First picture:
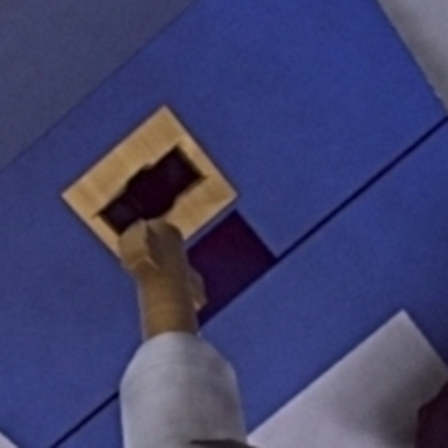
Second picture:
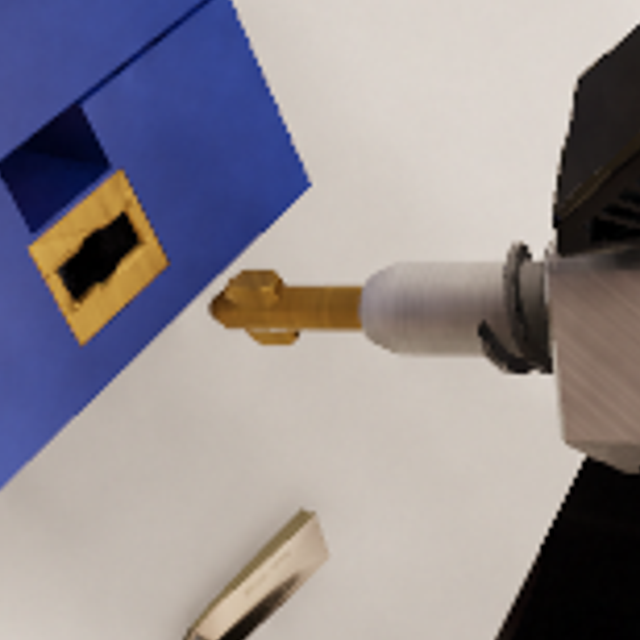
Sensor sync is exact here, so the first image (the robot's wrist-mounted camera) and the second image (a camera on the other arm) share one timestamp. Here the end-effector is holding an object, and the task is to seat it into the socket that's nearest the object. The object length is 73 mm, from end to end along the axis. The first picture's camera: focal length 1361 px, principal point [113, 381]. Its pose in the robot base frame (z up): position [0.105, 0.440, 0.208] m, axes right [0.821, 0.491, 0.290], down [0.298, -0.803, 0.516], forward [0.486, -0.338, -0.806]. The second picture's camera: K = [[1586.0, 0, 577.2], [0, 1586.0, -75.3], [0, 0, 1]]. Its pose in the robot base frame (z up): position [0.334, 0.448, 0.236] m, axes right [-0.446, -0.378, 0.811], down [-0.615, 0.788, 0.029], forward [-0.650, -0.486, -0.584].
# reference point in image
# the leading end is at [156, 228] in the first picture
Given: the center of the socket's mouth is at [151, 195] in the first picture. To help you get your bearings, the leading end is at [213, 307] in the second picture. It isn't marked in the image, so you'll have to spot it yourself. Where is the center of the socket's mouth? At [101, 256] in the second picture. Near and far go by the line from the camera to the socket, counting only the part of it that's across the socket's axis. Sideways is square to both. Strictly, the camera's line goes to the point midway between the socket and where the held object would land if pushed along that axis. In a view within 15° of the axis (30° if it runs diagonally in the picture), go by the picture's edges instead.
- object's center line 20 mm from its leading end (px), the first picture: [170, 333]
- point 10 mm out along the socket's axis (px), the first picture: [176, 227]
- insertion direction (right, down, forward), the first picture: [-0.29, -0.52, 0.81]
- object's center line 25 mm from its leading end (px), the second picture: [374, 307]
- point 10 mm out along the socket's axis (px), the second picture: [148, 267]
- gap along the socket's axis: 18.0 mm
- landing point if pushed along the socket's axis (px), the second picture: [129, 286]
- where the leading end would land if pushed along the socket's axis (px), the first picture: [112, 168]

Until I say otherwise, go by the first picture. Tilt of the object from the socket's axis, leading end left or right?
right

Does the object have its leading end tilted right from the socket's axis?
yes

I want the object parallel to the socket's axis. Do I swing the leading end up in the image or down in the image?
down

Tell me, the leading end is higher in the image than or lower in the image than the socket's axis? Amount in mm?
4.5 mm higher
